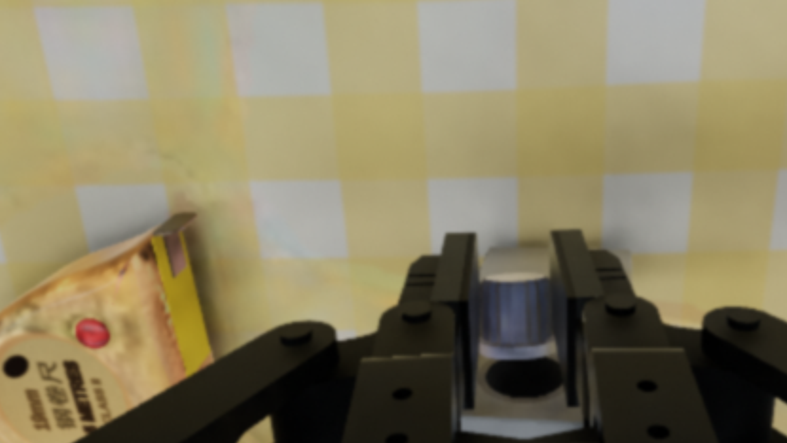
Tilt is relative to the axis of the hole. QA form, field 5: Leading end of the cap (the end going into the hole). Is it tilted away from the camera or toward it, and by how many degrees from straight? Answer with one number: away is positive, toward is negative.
-17°
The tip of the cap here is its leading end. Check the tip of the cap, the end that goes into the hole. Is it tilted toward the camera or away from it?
Toward the camera
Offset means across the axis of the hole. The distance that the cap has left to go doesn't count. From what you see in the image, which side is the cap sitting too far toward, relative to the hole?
The left
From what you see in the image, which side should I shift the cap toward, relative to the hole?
The right
